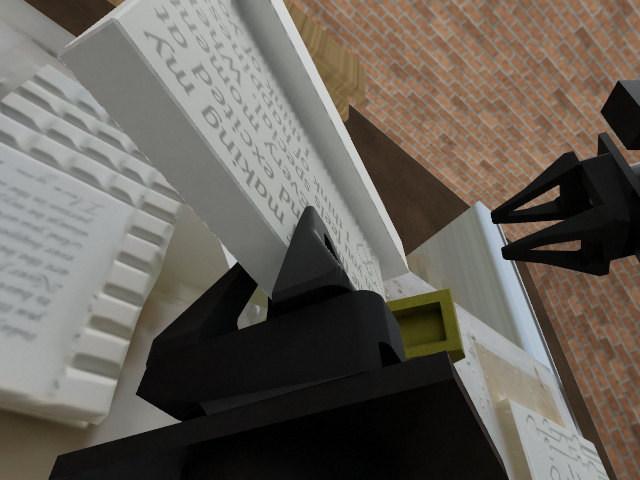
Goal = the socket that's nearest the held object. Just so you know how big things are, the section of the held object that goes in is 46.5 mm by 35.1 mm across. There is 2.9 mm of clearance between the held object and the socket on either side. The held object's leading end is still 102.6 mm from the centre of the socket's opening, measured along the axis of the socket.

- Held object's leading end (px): (377, 266)
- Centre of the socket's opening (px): (415, 325)
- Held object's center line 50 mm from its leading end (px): (351, 222)
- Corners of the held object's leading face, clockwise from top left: (348, 260), (401, 241), (409, 273), (351, 293)
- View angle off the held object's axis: 46°
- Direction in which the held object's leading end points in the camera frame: [0.44, 0.66, 0.60]
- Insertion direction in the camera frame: [0.42, 0.61, 0.67]
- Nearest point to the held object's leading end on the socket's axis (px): (379, 263)
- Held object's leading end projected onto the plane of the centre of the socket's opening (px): (413, 328)
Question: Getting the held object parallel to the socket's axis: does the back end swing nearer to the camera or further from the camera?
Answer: Nearer
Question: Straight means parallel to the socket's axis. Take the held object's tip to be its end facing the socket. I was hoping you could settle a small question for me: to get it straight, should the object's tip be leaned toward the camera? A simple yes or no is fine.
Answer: No
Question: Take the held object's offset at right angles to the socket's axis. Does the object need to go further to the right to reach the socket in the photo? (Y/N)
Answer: Y
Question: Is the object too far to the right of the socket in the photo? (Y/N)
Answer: N
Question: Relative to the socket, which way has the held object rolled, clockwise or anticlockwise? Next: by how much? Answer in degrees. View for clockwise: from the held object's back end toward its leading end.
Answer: Anticlockwise, 6°
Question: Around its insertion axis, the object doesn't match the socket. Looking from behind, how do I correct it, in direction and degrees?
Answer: Clockwise by 6°
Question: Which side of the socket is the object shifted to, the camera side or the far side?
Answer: The camera side, 2 mm.
